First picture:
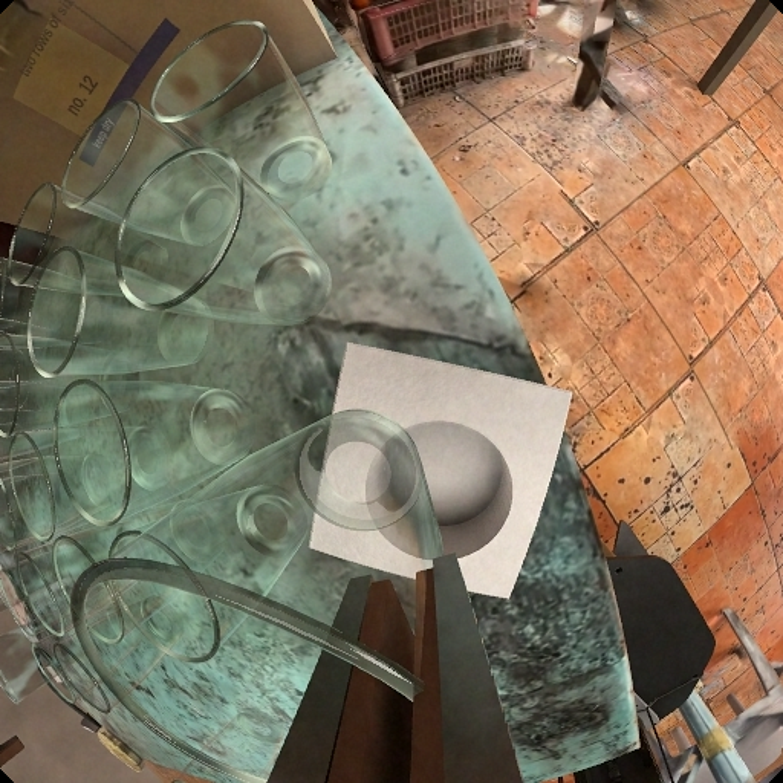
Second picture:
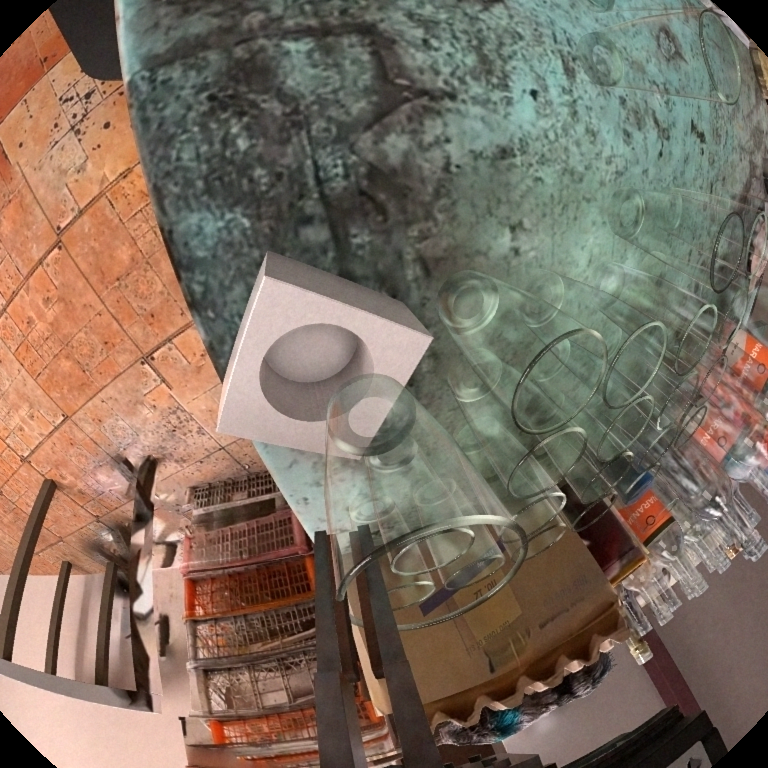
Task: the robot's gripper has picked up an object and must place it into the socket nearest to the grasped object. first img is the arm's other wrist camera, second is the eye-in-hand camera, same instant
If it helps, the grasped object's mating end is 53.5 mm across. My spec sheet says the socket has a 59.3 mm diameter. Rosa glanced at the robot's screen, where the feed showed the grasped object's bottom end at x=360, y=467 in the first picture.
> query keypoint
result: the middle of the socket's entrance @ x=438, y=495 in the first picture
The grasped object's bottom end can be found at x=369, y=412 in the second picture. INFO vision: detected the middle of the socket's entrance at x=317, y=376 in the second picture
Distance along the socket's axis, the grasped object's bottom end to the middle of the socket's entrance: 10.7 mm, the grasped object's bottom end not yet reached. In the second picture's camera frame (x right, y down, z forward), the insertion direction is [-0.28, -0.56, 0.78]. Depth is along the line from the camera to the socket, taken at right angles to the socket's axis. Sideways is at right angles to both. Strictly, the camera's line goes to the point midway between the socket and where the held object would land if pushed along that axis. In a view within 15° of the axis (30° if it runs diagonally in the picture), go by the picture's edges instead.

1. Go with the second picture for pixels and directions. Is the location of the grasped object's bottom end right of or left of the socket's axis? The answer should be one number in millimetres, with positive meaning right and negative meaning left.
+20.1
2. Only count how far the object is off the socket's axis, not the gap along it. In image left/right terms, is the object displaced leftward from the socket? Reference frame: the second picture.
No
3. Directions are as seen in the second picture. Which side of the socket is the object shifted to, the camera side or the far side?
The far side, 24.1 mm.
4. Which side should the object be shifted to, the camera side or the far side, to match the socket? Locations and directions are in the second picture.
The camera side, 24.1 mm.
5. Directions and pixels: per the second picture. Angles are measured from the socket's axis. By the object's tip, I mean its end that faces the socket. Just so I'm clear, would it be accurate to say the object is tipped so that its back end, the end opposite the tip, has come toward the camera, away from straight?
Yes
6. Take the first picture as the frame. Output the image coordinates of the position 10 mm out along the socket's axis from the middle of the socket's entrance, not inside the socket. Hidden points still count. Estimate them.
x=436, y=503
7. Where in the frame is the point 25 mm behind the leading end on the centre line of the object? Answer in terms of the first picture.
x=346, y=496
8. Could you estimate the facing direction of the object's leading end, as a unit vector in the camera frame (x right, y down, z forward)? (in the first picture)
[0.10, -0.18, 0.98]
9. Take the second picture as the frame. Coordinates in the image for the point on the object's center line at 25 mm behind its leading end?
x=379, y=438
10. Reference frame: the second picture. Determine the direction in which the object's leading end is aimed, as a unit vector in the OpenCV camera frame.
[-0.23, -0.43, 0.87]
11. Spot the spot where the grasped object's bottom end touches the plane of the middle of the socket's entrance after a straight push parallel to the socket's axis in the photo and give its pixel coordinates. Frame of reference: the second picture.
x=364, y=400
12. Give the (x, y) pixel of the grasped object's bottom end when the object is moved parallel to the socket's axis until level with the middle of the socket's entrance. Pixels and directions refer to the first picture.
x=367, y=461
